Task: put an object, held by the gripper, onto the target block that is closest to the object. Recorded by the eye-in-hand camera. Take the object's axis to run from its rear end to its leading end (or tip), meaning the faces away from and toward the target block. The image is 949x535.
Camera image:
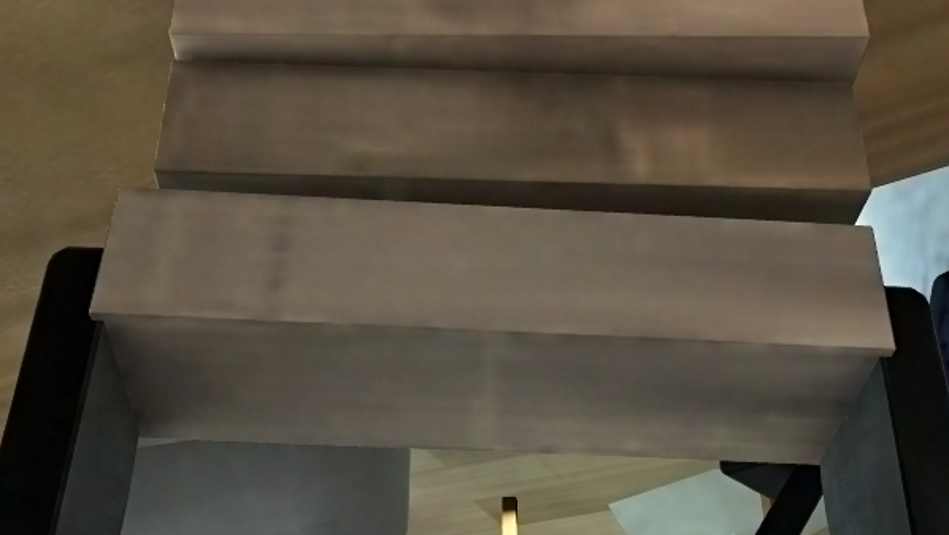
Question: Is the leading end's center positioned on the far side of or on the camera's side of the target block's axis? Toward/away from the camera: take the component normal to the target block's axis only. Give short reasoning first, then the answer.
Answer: Leading end at (494,273), target block at (512,241)
Gap along the axis ≈ 6.3 mm
Pushed straight on, it lands at (494,223)
Its miss has a component of 18.8 px towards the camera
Scale that way ≈ 4.74 px/mm
Offset = 18.8 / 4.74 = 4.0 mm
Answer: Camera's side
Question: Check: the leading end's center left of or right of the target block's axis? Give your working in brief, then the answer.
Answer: Leading end at (494,273), target block at (512,241)
Gap along the axis ≈ 6.3 mm
Pushed straight on, it lands at (494,223)
Its miss has a component of 17.6 px left
Scale that way ≈ 9.09 px/mm
Offset = 17.6 / 9.09 = 1.9 mm
Answer: Left
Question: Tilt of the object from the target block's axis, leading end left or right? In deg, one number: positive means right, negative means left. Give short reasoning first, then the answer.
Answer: Leading end at (494,273)
10 mm back along its center line: (493,356)
If it were straight, that would be at (495,359)
The difference has a component of 1.9 px left
At about 9.83 px/mm, that's 1.9 / 9.83 = 0.2 mm
Its rear end leans asin(0.2 / 10) = 1° that way, so its leading end points right
Answer: 1
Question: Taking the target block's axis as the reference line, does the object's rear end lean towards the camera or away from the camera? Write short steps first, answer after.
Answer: If it were straight, the object would be seen about 60° from end-on
It's seen about 56° from end-on
Its rear end leans 60 - 56 = 4° towards the camera, so its leading end points away from the camera
Answer: Towards
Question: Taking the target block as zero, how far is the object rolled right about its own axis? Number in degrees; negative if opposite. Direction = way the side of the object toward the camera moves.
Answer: 1
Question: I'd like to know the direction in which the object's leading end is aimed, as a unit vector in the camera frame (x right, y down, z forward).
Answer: [0.00, -0.77, 0.64]
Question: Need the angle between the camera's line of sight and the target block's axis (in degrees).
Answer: 59
